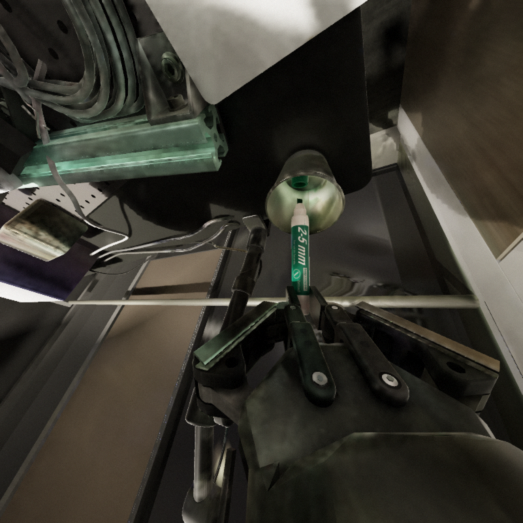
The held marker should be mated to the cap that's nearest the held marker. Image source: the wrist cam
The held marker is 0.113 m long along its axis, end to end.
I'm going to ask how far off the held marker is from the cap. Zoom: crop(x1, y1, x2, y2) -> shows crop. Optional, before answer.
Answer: crop(260, 150, 360, 250)
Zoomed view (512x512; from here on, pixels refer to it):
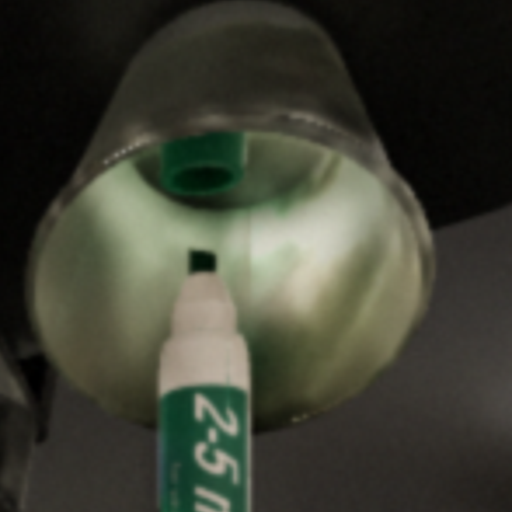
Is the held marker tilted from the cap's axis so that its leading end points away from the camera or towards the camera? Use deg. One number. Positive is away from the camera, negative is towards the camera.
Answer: 9
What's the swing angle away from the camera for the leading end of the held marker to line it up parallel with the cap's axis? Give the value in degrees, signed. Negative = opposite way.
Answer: -9
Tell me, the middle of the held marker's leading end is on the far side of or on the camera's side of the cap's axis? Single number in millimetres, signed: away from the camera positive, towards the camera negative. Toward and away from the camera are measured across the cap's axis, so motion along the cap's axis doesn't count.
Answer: -0.2
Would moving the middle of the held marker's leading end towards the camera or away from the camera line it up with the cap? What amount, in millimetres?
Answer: 0.2 mm away
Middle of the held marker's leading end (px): (199, 249)
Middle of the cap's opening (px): (201, 179)
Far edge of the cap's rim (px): (201, 191)
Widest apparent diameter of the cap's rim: 64 px
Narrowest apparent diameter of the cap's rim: 25 px
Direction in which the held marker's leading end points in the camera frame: [0.02, -0.99, 0.14]
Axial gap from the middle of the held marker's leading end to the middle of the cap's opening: 13.8 mm
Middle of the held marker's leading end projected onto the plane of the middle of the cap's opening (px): (200, 178)
